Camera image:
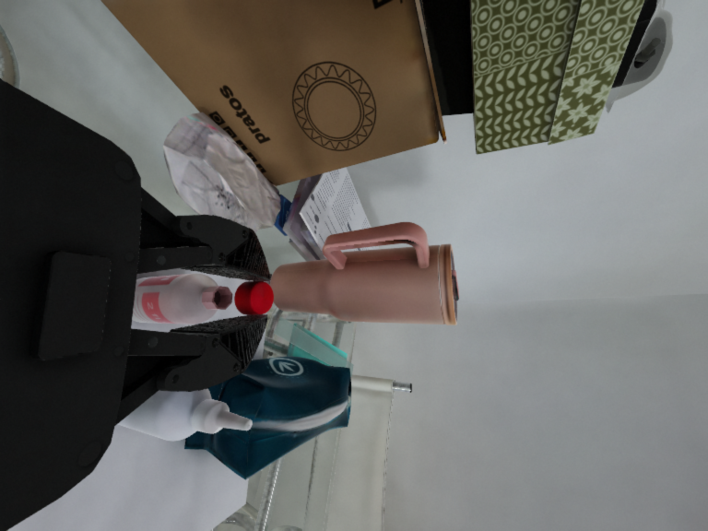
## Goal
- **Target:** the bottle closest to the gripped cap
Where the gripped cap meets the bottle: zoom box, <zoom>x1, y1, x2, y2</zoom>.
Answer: <zoom>190, 250, 290, 350</zoom>
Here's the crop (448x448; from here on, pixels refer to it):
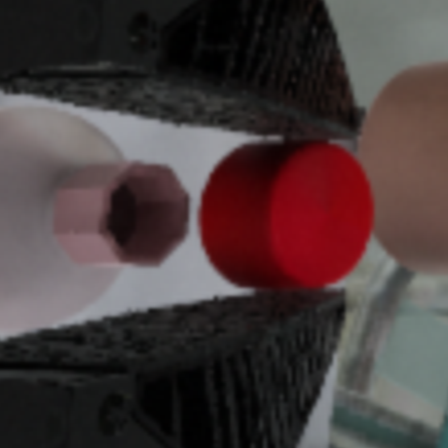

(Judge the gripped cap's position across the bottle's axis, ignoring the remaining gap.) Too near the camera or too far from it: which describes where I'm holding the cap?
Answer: Too near the camera.

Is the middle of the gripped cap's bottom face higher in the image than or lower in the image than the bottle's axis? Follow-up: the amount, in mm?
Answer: 0.7 mm lower

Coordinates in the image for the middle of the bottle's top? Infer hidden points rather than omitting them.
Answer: (147, 214)

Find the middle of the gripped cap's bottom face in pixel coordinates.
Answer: (254, 215)

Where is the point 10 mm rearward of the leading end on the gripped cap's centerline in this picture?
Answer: (301, 214)

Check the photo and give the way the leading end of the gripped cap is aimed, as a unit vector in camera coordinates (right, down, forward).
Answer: [-0.91, 0.06, 0.41]

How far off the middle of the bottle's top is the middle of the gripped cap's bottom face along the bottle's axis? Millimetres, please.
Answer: 27.3 mm

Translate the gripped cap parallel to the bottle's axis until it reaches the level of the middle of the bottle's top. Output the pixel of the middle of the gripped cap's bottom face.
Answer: (136, 218)

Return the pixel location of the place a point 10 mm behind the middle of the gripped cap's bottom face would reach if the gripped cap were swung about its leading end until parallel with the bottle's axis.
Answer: (301, 213)
